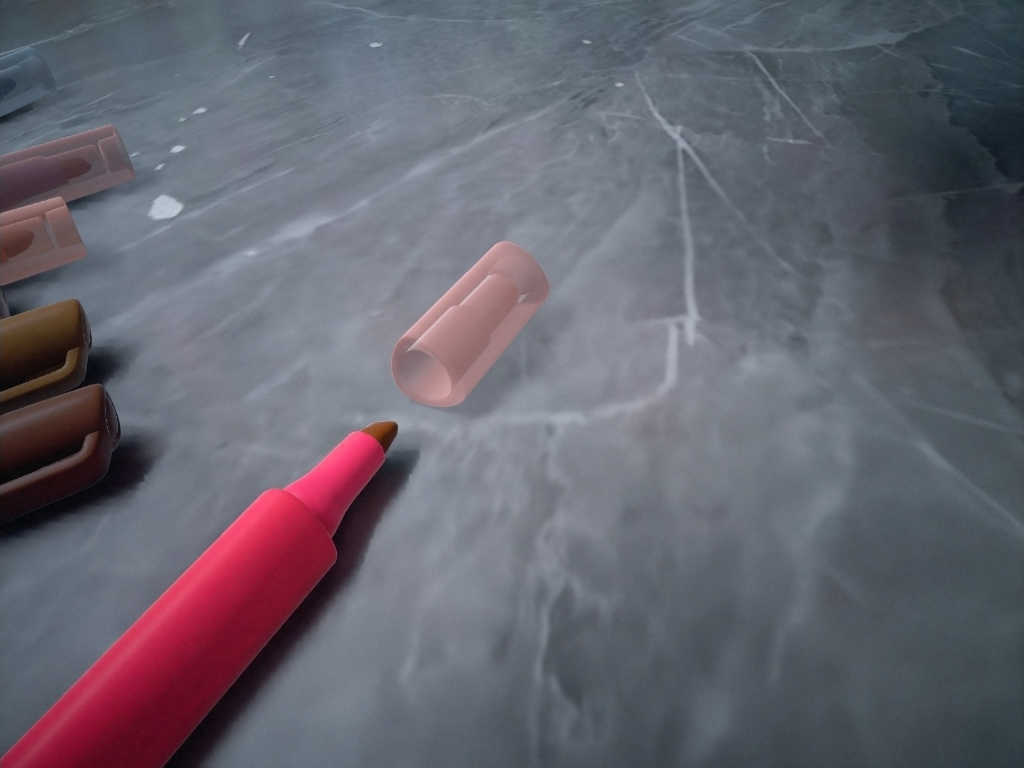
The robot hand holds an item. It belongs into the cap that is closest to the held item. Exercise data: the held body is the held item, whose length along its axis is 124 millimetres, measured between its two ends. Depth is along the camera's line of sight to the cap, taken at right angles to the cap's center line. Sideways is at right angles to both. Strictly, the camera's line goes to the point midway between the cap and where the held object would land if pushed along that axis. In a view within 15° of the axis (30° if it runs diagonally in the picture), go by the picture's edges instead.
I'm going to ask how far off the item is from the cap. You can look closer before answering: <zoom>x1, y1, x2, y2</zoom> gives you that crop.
<zoom>230, 290, 480, 540</zoom>
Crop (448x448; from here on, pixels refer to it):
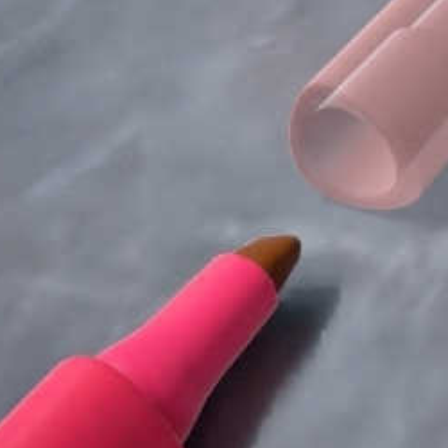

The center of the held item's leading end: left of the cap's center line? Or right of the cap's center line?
Right

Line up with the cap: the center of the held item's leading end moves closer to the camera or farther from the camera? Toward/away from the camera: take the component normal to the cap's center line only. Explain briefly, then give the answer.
Leading end at (293, 236), cap at (348, 153)
Gap along the axis ≈ 10.8 mm
Pushed straight in, it lands at (352, 170)
Its miss has a component of 10.0 px farther from the camera
Scale that way ≈ 6.18 px/mm
Offset = 10.0 / 6.18 = 1.6 mm
=> Closer
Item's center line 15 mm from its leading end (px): (200, 338)
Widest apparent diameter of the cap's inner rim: 108 px
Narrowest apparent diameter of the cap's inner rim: 66 px
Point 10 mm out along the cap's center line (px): (293, 214)
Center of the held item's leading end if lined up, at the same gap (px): (288, 219)
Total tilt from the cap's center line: 1 degree
